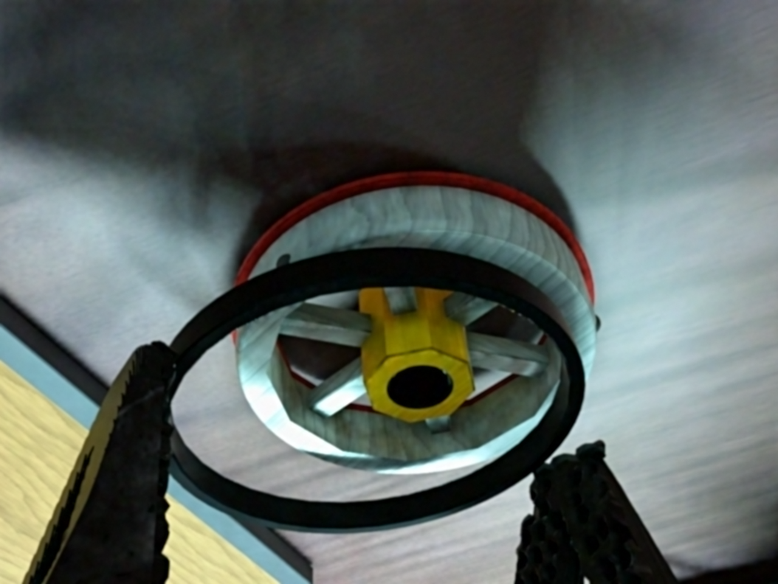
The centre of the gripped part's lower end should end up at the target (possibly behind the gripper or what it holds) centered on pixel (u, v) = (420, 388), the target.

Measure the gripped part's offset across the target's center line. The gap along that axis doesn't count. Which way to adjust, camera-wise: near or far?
Far.
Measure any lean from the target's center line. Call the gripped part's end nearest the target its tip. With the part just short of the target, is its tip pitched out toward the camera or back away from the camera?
Out toward the camera
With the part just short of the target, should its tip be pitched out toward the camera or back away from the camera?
Back away from the camera
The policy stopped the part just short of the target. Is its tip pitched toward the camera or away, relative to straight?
Its tip is pitched toward the camera.
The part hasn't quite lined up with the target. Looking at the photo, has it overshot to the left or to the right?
It has overshot to the left.
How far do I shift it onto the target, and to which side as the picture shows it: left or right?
9.0 mm to the right
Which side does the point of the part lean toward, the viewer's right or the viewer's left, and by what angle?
The viewer's left, 4°
